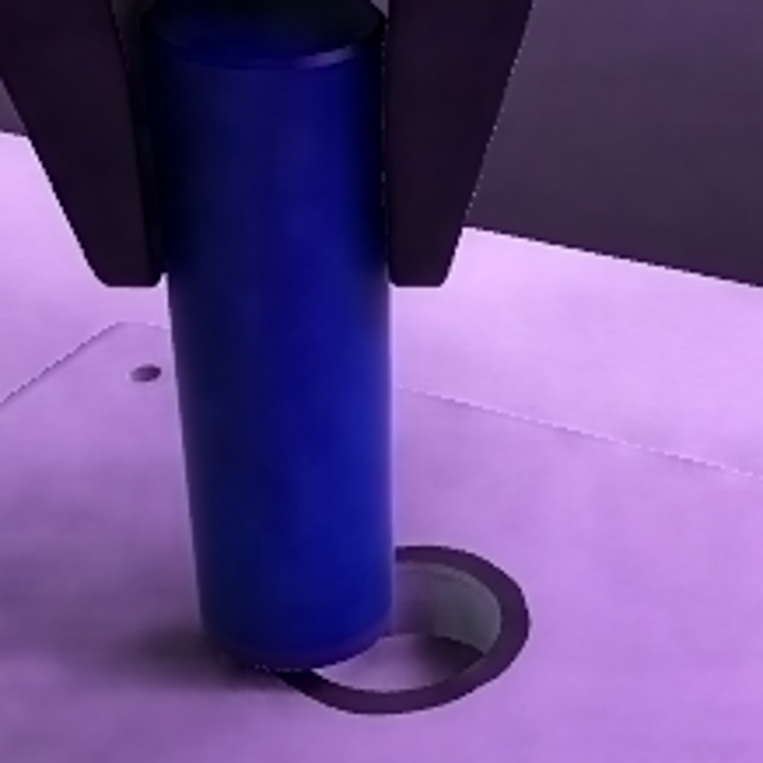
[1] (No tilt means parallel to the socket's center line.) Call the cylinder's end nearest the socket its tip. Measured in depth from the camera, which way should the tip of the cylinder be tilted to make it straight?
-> Toward the camera
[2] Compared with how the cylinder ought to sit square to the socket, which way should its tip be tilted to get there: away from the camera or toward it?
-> Toward it
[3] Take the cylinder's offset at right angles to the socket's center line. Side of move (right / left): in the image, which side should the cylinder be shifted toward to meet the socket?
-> Right
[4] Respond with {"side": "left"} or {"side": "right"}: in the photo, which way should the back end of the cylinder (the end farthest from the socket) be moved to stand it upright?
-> {"side": "left"}
